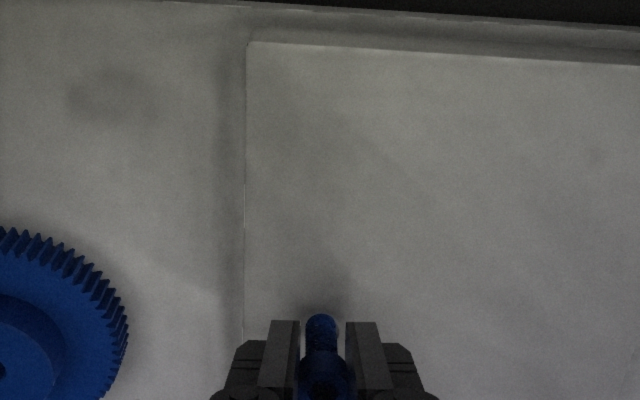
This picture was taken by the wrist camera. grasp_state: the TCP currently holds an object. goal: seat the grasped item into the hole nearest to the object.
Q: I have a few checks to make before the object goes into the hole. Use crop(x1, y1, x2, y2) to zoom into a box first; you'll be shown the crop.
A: crop(240, 210, 430, 400)
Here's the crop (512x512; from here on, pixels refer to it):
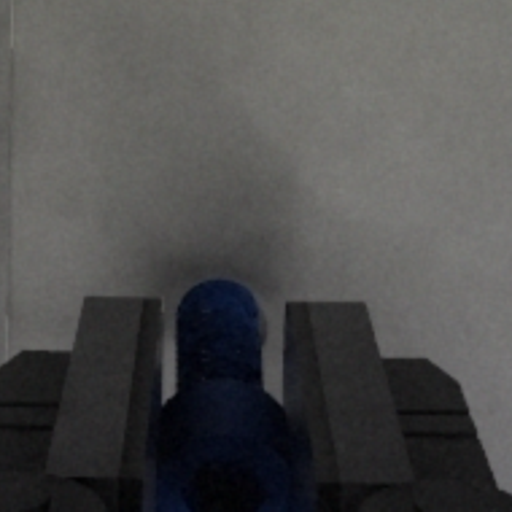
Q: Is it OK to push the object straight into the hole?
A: No. Tilt the object's rear end 5° farther from the camera, pivoting on its leading end. Shift the object 3 mm farther from the camera. Then push it straight in.
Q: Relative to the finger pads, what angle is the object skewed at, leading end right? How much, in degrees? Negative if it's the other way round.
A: -1
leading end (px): (217, 312)
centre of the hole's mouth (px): (219, 331)
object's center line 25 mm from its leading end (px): (223, 483)
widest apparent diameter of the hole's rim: 94 px
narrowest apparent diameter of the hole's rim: 73 px
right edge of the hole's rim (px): (266, 330)
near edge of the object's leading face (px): (216, 276)
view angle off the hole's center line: 39°
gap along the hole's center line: 1 mm
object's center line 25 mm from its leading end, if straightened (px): (219, 504)
